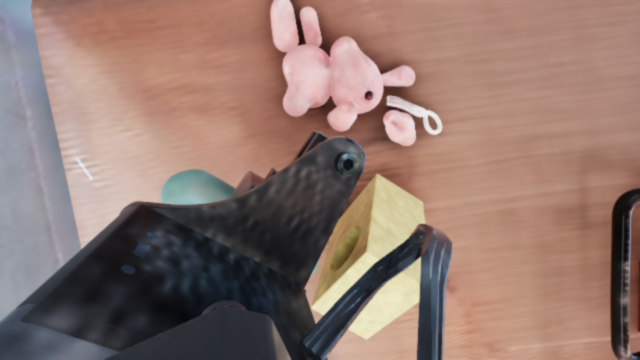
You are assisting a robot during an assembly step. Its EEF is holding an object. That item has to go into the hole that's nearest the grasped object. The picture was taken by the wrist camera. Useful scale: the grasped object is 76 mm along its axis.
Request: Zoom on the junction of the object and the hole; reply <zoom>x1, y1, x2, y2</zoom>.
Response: <zoom>140, 70, 430, 360</zoom>
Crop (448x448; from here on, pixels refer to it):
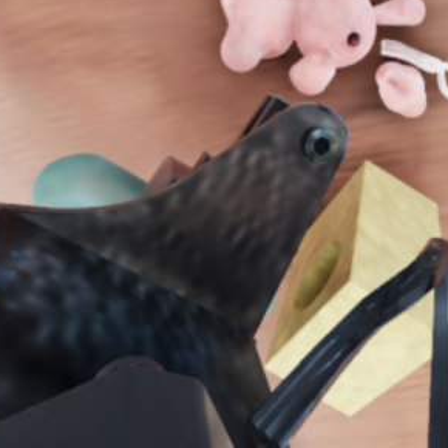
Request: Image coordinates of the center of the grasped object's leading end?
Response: (268,307)
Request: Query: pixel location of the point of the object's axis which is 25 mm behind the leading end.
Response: (201,266)
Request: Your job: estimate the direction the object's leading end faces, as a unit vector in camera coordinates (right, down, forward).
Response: [0.79, 0.56, 0.26]
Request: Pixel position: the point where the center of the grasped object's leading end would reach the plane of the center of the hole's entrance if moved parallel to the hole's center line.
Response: (292,321)
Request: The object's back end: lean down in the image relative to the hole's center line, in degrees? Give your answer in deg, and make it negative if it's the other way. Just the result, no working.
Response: -1.5
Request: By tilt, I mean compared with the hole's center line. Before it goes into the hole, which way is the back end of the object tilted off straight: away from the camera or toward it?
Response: The back end is tilted 10.4° toward the camera.
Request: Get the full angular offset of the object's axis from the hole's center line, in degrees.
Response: 10.5
